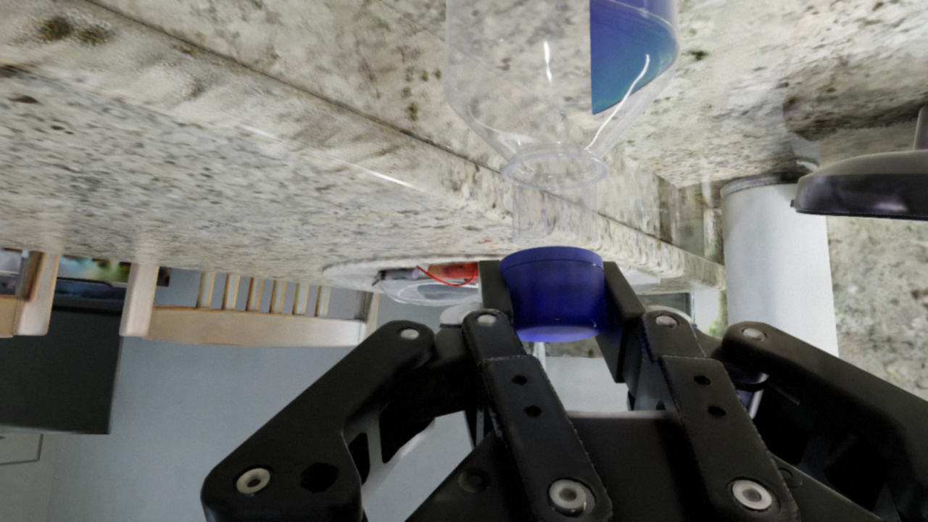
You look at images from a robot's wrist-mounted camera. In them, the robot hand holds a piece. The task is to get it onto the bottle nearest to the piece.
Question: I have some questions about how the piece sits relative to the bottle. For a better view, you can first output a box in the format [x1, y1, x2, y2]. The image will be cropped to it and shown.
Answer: [500, 170, 680, 350]
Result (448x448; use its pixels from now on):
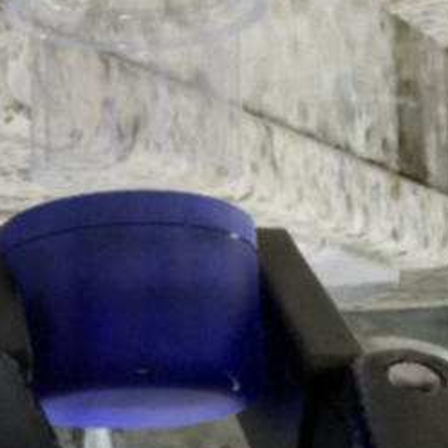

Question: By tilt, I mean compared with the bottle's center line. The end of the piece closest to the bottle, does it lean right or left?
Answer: It leans left.

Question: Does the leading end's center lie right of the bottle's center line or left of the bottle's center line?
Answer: Left

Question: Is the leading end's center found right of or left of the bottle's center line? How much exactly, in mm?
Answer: Left, 1 mm

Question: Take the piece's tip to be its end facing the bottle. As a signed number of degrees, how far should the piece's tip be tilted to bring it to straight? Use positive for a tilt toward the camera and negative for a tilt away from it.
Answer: +9.0°

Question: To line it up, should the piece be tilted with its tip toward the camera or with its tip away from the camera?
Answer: Tilt it 9.0° with its tip toward the camera.

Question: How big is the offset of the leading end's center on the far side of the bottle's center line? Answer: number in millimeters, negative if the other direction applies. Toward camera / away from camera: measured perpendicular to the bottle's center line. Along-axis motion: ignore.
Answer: +5

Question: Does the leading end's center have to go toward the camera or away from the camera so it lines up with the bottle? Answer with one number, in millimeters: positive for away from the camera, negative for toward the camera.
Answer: -5
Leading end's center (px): [123, 233]
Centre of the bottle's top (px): [135, 175]
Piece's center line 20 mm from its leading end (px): [132, 393]
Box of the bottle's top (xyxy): [30, 151, 243, 195]
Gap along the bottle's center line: 6 mm
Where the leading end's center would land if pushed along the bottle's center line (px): [123, 183]
